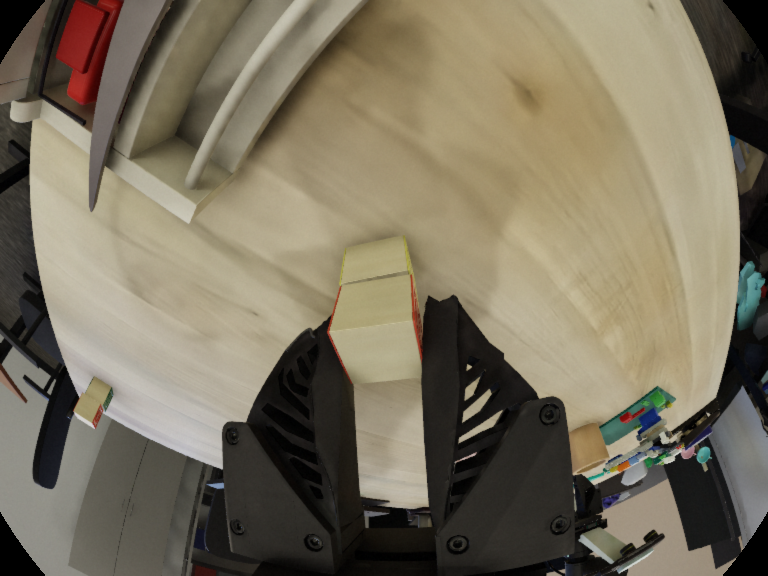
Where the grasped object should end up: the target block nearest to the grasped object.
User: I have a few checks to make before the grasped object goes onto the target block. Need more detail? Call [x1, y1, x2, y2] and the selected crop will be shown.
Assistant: [280, 180, 460, 360]
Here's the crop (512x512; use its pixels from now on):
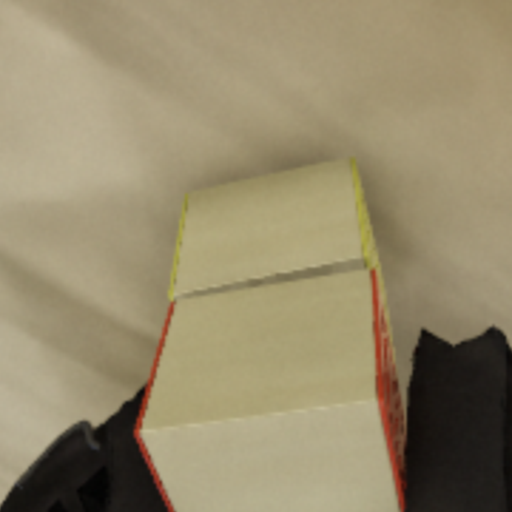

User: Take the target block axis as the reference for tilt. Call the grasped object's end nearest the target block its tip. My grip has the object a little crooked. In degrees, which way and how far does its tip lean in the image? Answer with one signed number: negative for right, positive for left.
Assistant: -3°

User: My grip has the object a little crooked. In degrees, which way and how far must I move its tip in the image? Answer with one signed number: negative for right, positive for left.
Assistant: 3°

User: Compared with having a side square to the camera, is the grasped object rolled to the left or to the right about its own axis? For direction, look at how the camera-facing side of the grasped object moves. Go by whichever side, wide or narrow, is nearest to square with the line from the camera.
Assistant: Left

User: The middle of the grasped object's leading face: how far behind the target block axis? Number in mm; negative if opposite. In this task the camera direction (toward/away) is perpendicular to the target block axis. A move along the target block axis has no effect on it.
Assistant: 0

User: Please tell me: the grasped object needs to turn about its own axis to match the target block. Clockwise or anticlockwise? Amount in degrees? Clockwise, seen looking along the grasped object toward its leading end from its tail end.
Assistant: 1° anticlockwise

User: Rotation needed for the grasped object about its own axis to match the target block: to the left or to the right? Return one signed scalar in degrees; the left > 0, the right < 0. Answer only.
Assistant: 1

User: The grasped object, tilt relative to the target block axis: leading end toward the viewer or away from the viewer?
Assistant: Away

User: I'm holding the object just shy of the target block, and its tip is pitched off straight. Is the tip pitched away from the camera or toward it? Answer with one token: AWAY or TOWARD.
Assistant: AWAY
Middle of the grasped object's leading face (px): (293, 362)
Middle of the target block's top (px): (289, 347)
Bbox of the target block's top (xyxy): [166, 254, 401, 426]
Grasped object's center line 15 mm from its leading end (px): (288, 429)
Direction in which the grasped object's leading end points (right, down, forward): [0.04, -0.56, 0.83]
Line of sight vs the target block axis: 42°
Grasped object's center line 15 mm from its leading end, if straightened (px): (294, 436)
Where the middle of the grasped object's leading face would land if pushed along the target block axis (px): (292, 345)
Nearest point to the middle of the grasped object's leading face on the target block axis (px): (290, 364)
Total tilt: 6°
